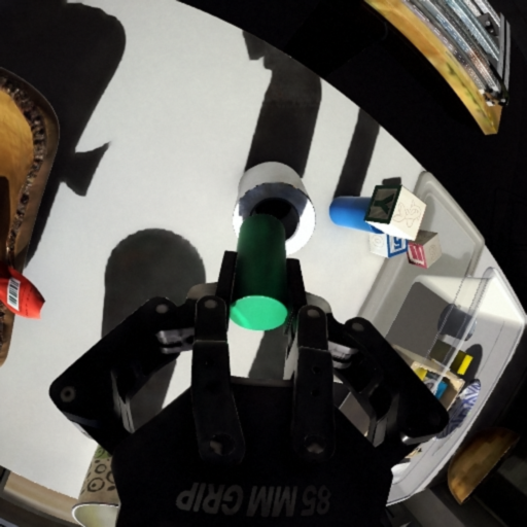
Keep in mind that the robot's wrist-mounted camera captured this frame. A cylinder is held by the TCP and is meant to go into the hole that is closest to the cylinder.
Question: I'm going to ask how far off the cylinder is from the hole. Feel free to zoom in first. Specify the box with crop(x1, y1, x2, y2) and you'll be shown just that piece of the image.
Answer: crop(180, 170, 360, 350)
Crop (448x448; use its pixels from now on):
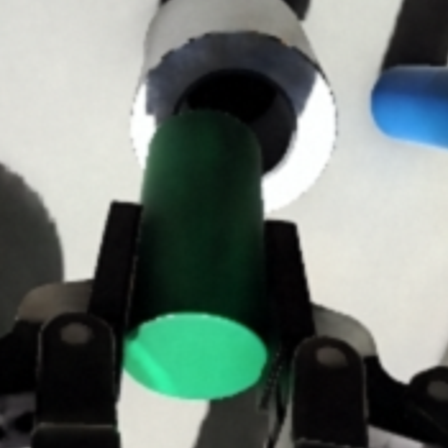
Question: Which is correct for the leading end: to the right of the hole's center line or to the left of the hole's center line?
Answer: left
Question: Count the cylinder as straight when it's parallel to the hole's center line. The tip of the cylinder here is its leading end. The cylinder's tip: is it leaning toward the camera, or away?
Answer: toward
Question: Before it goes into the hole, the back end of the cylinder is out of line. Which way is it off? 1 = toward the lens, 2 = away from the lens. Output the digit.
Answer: 2
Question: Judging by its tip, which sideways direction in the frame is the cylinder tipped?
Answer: Right
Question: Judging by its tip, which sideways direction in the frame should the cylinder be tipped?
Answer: Left
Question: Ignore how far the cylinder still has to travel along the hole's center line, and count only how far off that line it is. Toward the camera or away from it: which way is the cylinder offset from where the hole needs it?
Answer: Away
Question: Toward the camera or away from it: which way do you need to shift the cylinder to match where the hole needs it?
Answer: Toward
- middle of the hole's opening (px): (234, 130)
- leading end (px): (204, 156)
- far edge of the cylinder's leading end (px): (207, 200)
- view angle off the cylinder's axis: 38.1°
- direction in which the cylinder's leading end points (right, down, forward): [0.03, -0.70, 0.71]
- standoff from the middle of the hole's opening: 5.7 mm
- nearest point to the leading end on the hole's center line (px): (235, 140)
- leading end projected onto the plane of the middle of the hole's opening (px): (204, 146)
